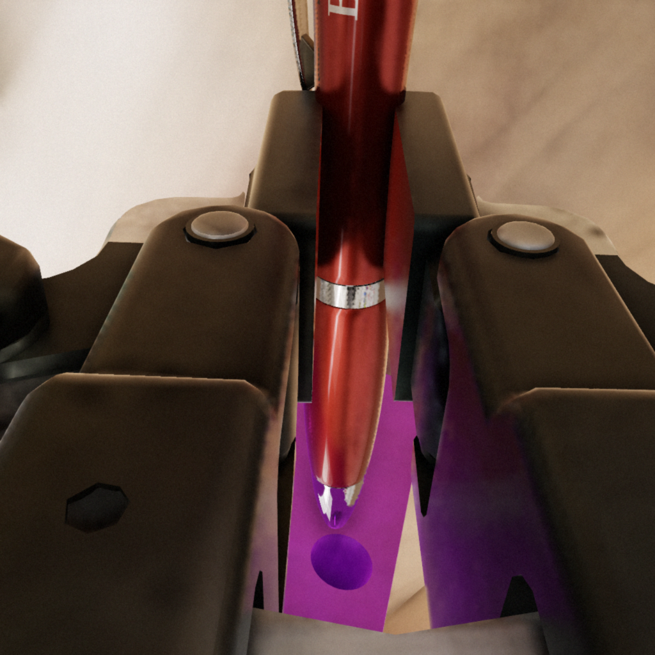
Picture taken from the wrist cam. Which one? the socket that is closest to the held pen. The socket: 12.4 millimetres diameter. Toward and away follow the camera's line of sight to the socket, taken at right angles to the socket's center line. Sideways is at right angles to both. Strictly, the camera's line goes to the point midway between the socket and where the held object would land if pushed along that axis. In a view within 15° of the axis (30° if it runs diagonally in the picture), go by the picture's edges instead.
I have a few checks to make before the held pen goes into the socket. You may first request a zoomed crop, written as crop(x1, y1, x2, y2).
crop(190, 335, 510, 655)
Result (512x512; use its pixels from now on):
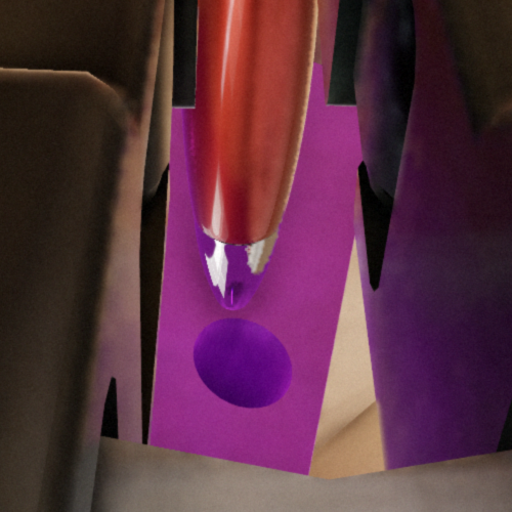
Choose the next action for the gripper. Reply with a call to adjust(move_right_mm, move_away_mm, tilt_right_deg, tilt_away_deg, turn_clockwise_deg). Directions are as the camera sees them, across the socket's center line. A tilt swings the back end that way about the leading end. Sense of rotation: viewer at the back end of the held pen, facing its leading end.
adjust(4.3, -1.7, 13, 5, 0)
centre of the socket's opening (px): (243, 361)
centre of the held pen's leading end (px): (232, 298)
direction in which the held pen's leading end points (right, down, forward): [-0.04, 0.80, 0.59]
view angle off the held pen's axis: 39°
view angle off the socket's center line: 39°
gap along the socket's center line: 7.0 mm
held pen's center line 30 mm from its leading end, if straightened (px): (316, 117)
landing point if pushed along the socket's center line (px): (216, 334)
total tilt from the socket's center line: 14°
